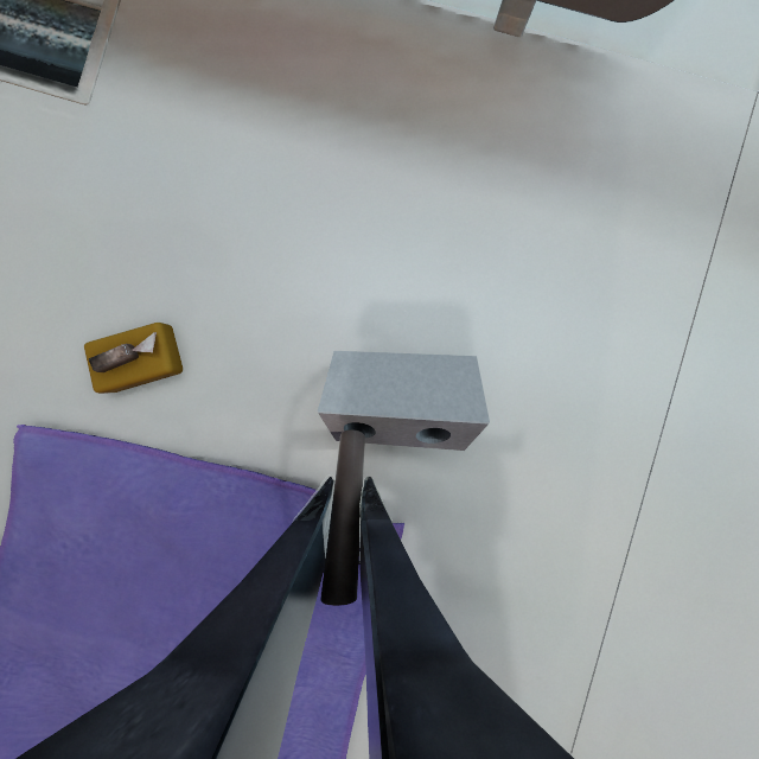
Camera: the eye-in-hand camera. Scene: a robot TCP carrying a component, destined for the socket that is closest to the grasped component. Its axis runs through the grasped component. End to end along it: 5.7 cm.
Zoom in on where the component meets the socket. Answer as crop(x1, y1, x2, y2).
crop(240, 360, 480, 600)
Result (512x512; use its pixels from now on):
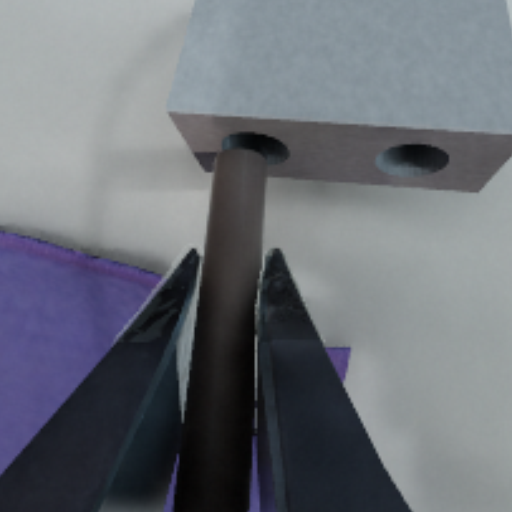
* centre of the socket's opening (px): x=255, y=150
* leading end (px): x=241, y=161
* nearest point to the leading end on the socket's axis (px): x=254, y=153
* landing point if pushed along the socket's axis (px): x=241, y=157
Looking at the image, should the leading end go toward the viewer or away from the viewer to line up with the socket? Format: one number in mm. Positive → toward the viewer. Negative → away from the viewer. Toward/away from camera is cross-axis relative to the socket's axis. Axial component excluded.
6
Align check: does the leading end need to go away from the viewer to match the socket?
no
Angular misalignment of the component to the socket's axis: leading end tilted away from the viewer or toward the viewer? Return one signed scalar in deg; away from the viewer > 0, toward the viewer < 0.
3
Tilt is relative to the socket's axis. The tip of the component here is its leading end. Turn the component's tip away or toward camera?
toward
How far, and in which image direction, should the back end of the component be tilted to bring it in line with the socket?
4° to the left
